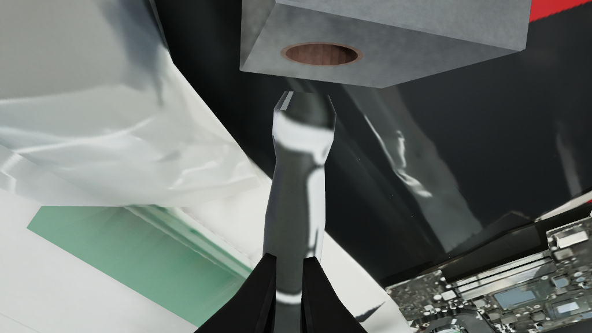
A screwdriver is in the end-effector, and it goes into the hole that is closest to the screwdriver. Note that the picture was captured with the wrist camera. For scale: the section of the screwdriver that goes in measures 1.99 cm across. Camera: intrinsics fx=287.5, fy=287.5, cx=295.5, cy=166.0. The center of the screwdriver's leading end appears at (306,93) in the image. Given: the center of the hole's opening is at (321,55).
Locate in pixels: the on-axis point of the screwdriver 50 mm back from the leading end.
(293,238)
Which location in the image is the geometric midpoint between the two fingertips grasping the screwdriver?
(290,260)
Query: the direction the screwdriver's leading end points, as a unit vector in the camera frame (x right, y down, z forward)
[0.09, -0.97, -0.21]
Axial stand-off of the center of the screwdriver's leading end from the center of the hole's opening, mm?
11.7 mm
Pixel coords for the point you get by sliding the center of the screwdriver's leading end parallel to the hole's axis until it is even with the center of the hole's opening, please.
(308,55)
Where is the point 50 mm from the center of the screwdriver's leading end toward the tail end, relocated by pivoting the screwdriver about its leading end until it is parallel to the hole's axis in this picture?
(297,246)
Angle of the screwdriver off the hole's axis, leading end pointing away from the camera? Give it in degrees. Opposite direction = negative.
-6.9
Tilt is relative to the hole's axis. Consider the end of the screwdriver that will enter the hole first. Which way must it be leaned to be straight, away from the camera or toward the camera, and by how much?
Away from the camera, 6.9°
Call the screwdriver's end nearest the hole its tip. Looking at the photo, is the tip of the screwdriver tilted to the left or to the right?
To the right.
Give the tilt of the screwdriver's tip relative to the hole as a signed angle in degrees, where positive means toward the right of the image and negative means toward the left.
+2.1°
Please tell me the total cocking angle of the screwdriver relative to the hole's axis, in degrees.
7.2 degrees
